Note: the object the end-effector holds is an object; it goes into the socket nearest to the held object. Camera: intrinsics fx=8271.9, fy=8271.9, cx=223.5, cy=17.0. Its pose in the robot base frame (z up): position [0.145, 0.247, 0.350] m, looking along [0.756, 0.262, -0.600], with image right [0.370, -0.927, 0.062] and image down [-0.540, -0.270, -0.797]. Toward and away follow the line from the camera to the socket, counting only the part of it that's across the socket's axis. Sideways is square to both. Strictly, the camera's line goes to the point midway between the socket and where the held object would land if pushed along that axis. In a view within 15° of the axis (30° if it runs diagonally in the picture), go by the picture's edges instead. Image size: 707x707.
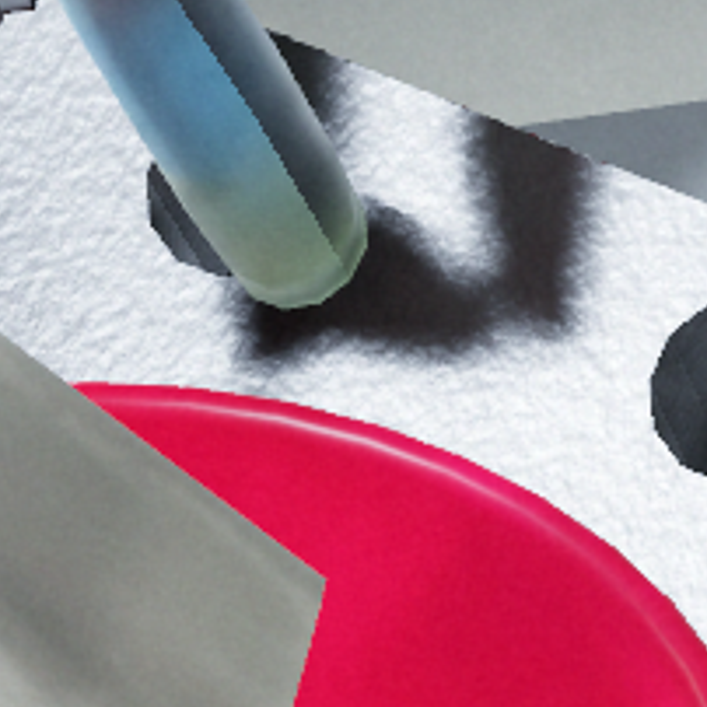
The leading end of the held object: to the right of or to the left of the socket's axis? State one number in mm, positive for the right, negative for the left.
1.5
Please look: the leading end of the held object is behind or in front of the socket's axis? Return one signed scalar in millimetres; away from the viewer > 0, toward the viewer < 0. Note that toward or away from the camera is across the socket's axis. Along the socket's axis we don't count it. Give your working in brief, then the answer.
Leading end at (299, 241), socket at (239, 184)
Gap along the axis ≈ 1.5 mm
Pushed straight in, it lands at (302, 248)
Its miss has a component of 87.2 px toward the viewer
Scale that way ≈ 14.2 px/mm
Offset = 87.2 / 14.2 = 6.1 mm
=> -6.1
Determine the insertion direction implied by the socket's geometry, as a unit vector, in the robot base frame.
[0.60, 0.00, -0.80]
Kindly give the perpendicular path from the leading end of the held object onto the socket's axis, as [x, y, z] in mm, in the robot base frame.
[2.4, 5.6, 1.8]
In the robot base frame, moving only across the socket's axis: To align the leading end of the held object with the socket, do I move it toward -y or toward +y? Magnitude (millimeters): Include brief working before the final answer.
Move to the right ≈ -1.5 mm, along [0.60, -0.67, 0.45]
Move away from the viewer ≈ 6.1 mm, along [0.53, 0.75, 0.40]
y: -1.5 × -0.67 + 6.1 × 0.75 = 5.6 mm
=> 5.6 mm +y
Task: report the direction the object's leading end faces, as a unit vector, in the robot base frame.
[0.58, -0.05, -0.82]
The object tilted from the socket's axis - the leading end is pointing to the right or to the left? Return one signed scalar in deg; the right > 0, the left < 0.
1
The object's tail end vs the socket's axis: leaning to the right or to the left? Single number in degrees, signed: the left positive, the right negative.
1
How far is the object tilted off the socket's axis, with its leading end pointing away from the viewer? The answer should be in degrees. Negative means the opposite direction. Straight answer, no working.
-4
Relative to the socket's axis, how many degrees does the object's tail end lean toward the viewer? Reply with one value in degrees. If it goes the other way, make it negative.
-4
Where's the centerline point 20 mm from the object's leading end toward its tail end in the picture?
(235, 138)
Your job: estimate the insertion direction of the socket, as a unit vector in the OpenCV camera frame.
[0.17, 0.31, 0.93]
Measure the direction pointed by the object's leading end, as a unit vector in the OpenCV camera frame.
[0.21, 0.35, 0.91]
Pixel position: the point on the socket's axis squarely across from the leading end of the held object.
(236, 177)
